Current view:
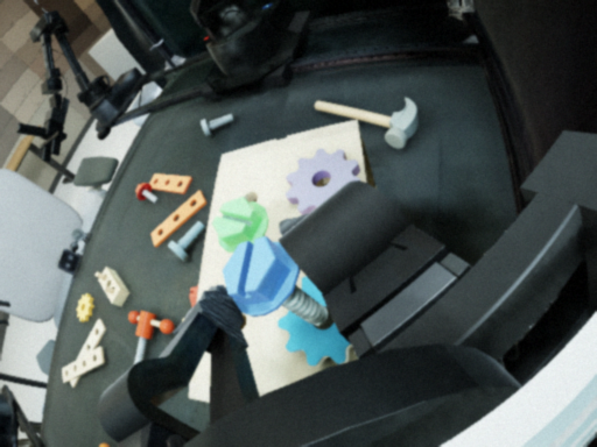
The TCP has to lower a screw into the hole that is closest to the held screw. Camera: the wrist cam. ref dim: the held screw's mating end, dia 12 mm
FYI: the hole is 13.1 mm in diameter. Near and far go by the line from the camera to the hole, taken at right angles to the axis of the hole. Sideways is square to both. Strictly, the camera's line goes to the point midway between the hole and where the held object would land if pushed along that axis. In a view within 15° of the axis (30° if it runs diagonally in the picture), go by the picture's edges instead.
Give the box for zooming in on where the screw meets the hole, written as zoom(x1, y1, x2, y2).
zoom(240, 240, 360, 360)
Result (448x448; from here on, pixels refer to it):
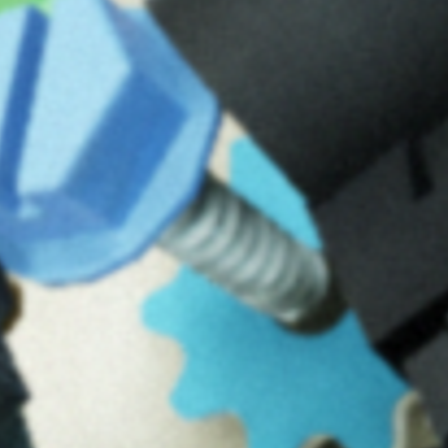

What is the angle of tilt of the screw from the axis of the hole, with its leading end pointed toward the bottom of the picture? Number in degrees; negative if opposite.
4

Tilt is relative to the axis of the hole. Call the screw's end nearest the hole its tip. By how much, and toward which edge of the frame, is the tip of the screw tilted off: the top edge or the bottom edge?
4° toward the bottom edge

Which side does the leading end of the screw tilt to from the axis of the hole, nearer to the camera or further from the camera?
Nearer

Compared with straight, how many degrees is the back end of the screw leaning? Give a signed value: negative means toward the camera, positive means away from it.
+15°
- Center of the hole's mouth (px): [309, 291]
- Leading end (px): [297, 285]
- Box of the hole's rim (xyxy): [266, 248, 352, 336]
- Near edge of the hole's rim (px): [347, 312]
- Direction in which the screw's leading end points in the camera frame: [0.52, 0.56, 0.65]
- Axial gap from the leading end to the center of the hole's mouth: 5.7 mm
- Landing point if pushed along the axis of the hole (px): [308, 291]
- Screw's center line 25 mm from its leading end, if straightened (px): [236, 252]
